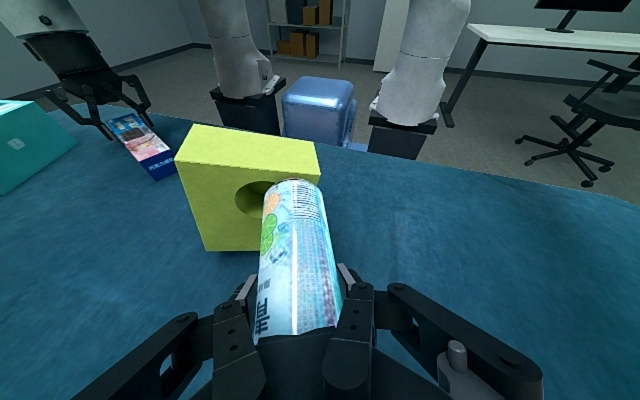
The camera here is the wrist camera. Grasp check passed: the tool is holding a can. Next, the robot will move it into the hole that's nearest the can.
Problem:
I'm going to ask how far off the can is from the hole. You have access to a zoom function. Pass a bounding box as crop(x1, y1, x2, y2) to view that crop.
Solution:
crop(150, 90, 440, 380)
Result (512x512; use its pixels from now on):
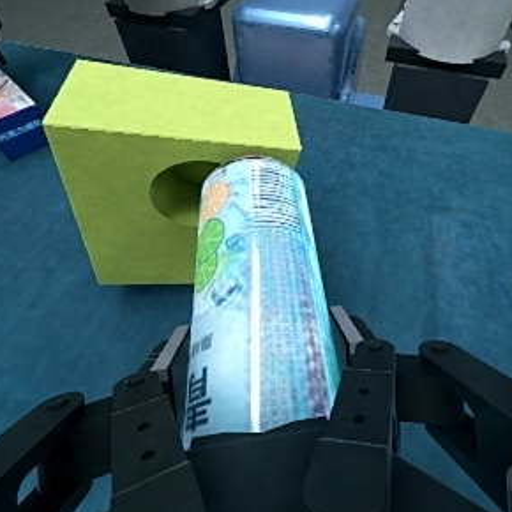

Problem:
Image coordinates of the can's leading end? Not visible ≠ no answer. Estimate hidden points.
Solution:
(253, 187)

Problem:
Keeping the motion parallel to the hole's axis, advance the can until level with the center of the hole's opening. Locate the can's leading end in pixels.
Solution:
(253, 184)

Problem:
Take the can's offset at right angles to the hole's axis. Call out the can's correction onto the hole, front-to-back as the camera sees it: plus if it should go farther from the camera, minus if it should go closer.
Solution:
+10 mm

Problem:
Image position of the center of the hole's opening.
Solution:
(203, 197)

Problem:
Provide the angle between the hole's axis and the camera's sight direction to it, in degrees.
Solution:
49.3 deg

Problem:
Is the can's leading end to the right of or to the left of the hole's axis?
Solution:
Right

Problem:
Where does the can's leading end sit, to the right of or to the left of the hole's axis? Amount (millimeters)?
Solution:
Right, 28 mm

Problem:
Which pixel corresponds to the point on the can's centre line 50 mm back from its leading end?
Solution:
(258, 268)

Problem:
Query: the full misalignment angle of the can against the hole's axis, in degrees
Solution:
1.1 deg
